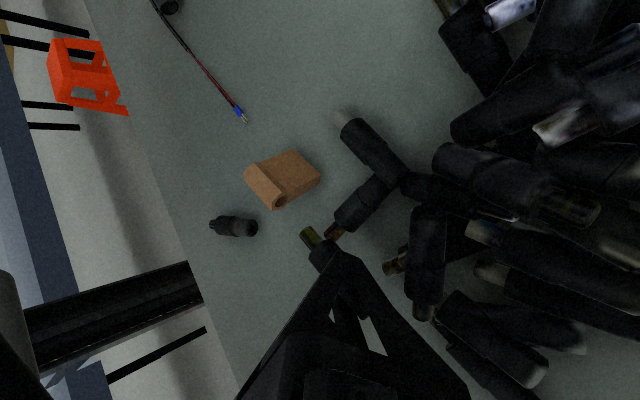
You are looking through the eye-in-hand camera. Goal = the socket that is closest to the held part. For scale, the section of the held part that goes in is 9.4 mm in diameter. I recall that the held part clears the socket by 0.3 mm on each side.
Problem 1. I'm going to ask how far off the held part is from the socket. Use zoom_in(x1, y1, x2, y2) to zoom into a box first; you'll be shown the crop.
zoom_in(240, 180, 350, 290)
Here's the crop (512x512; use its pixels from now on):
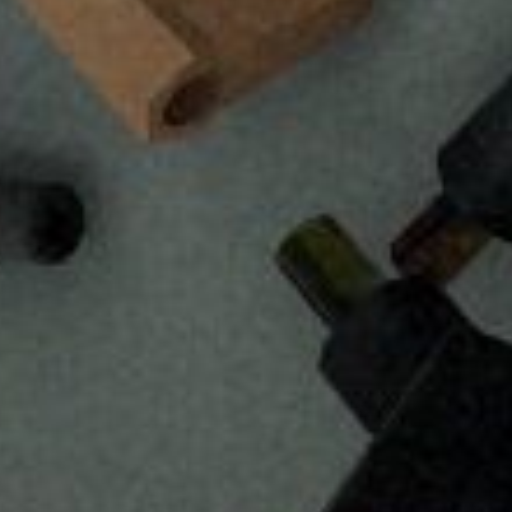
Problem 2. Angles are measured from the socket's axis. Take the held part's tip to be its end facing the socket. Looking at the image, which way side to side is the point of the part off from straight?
Right
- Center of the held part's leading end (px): (302, 238)
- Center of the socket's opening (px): (193, 99)
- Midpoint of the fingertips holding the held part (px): (465, 402)
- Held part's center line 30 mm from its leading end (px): (457, 421)
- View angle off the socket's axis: 61°
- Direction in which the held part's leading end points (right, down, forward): [-0.62, -0.66, 0.42]
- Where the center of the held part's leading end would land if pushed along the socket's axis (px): (176, 102)
